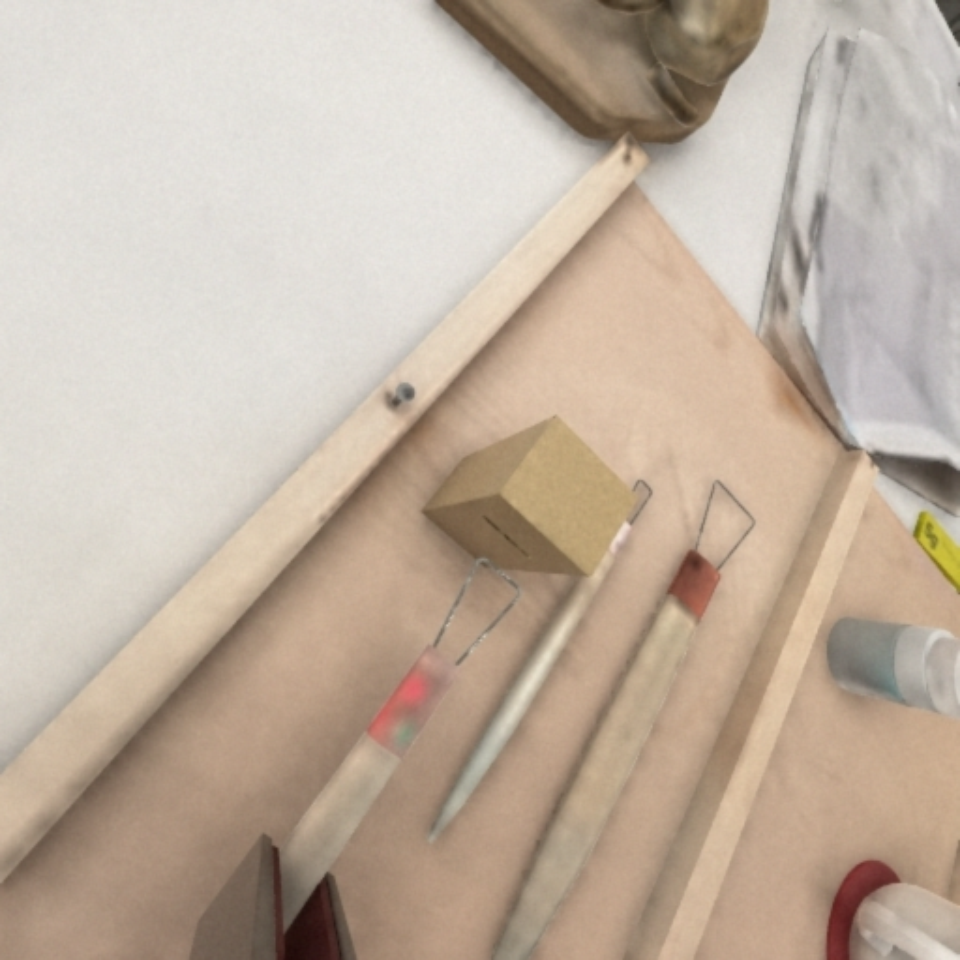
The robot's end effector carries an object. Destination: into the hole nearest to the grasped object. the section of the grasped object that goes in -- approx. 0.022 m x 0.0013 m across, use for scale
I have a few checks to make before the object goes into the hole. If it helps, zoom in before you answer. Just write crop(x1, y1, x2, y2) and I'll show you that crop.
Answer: crop(260, 480, 580, 800)
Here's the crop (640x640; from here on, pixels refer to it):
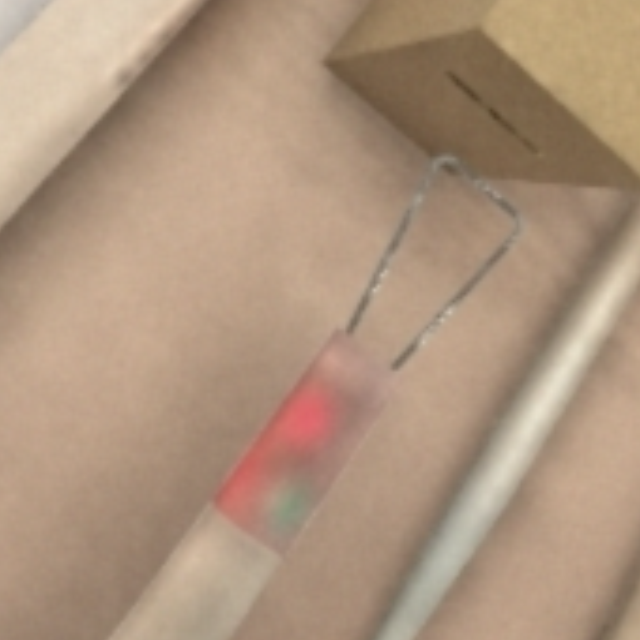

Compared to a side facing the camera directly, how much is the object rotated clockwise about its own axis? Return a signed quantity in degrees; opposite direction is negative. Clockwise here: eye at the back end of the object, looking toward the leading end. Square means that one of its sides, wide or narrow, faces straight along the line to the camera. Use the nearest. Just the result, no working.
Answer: +23

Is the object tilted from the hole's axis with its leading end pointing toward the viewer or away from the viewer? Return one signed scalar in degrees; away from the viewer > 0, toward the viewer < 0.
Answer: -1

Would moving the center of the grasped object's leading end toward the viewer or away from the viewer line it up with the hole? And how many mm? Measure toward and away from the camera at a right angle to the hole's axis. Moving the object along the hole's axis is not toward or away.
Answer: Unclear from this view: somewhere between 9.0 mm toward and 1.0 mm away. I'd look again from closer, or from another side.
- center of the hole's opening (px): [494, 114]
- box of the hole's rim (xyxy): [443, 71, 545, 156]
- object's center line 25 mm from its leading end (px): [405, 302]
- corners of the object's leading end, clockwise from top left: [444, 149], [447, 149], [527, 219], [524, 219]
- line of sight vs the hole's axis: 73°
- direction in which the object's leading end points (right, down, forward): [0.58, -0.74, 0.34]
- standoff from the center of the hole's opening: 9.7 mm
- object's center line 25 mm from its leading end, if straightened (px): [406, 302]
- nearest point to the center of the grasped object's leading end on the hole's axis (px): [464, 158]
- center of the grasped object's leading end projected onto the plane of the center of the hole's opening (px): [516, 142]
